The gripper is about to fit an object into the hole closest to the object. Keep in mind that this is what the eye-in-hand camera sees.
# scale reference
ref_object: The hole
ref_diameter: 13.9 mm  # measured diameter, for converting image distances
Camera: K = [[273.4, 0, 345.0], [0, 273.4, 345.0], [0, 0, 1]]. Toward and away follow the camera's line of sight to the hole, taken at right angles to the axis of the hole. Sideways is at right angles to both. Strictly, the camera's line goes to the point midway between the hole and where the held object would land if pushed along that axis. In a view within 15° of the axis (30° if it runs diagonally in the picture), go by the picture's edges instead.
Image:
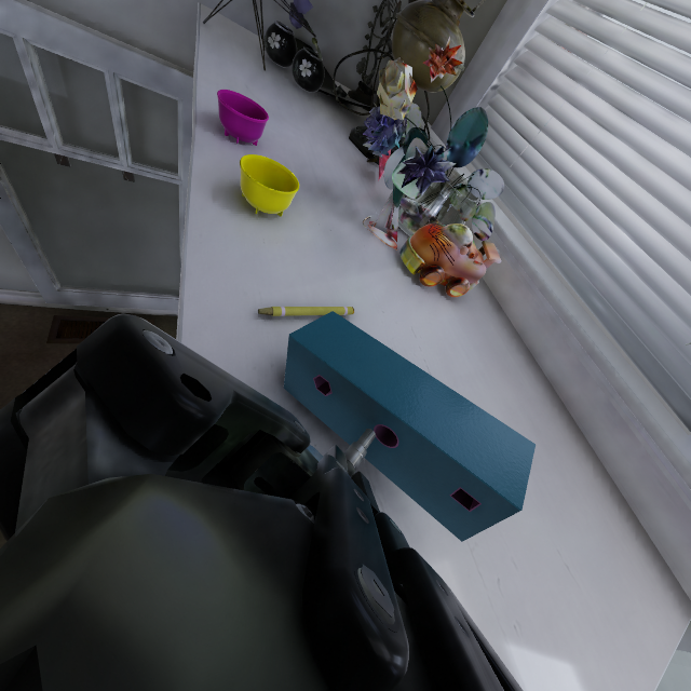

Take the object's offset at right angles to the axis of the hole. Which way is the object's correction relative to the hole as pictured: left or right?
Right
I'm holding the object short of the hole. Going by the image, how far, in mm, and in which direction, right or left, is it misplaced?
7.0 mm, left
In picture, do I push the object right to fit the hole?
Yes
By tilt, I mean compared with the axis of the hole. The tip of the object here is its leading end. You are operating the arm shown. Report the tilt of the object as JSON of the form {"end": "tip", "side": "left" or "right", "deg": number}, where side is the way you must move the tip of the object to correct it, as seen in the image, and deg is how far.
{"end": "tip", "side": "right", "deg": 3.0}
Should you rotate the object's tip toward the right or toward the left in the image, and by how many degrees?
Toward the right, 3.0°
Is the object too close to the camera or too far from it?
Too close
